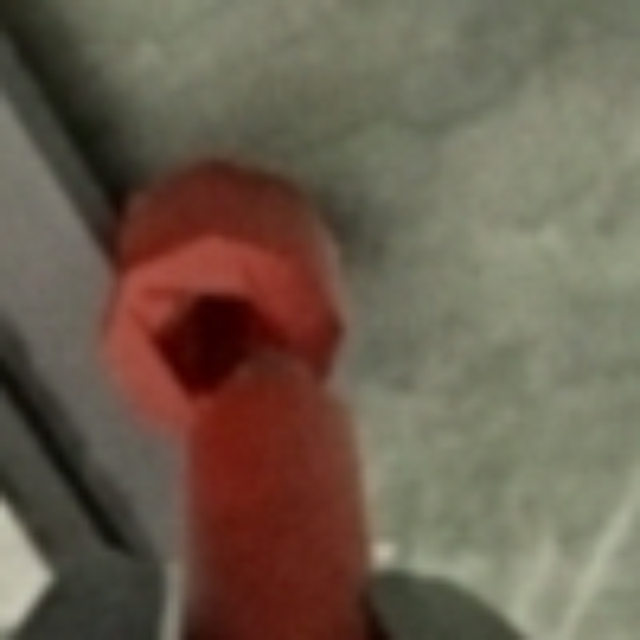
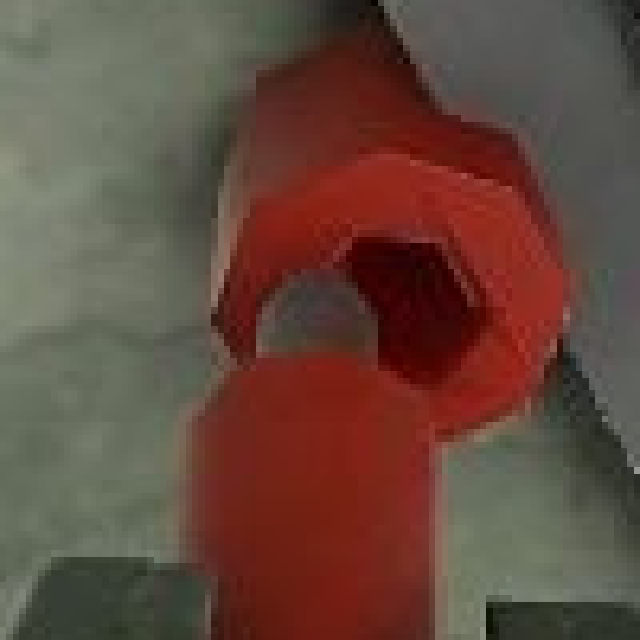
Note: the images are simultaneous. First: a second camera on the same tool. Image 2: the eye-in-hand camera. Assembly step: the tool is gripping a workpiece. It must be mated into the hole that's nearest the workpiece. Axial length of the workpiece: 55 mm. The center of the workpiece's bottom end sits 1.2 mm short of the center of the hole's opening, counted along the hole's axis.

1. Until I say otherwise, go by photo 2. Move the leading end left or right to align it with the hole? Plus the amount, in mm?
right, 3.8 mm
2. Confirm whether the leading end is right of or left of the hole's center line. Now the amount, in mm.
left, 3.8 mm
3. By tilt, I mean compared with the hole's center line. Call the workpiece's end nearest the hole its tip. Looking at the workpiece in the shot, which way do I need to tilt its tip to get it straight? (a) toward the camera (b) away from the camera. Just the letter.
b
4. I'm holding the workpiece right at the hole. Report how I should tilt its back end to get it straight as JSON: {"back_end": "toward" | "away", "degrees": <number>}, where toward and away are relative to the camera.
{"back_end": "toward", "degrees": 4}
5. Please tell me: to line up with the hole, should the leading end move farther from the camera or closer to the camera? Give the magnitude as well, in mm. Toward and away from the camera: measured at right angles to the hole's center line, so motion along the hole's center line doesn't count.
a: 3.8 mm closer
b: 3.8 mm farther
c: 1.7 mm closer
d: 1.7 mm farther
d
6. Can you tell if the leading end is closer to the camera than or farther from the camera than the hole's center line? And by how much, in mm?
closer, 1.7 mm
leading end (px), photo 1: (271, 369)
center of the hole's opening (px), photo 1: (222, 343)
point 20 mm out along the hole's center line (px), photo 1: (220, 479)
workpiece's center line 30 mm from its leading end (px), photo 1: (280, 565)
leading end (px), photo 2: (319, 294)
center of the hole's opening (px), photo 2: (391, 311)
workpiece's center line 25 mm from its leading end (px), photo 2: (309, 603)
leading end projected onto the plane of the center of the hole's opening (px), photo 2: (319, 283)
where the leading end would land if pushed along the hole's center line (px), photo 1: (271, 362)
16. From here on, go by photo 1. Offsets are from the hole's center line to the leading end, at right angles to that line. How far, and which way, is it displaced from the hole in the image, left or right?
3.8 mm right
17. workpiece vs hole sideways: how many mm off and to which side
3.8 mm, right
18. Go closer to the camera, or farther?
Closer.
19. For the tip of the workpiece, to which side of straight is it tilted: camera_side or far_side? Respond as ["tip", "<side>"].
["tip", "far_side"]
